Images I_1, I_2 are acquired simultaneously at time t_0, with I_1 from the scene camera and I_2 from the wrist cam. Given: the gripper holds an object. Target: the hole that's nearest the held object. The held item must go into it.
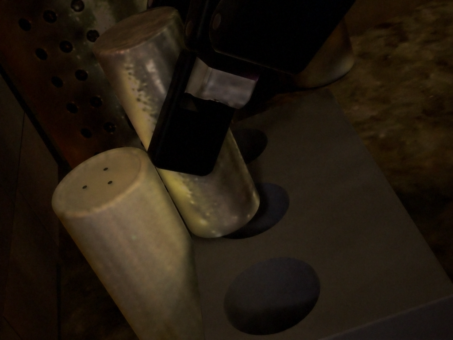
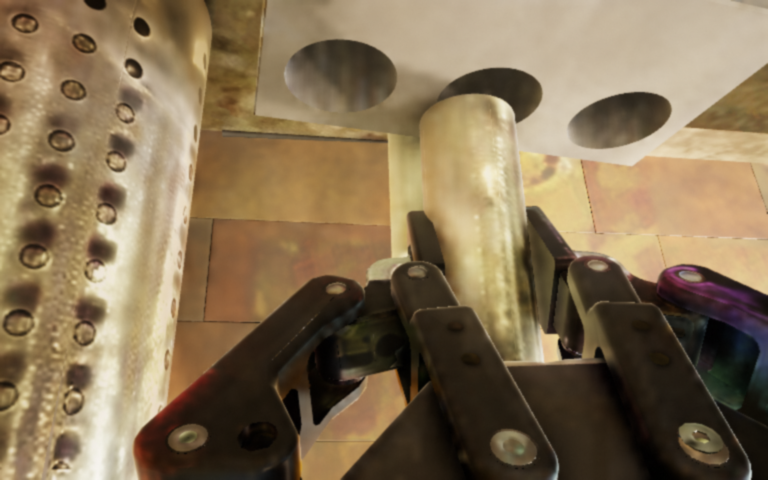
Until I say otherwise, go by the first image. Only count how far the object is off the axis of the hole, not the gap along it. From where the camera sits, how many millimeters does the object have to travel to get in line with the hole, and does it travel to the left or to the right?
9.0 mm, to the right
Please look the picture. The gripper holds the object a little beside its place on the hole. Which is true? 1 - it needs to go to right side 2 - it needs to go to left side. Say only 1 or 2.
1
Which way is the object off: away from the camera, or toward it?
away
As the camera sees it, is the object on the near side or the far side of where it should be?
the far side
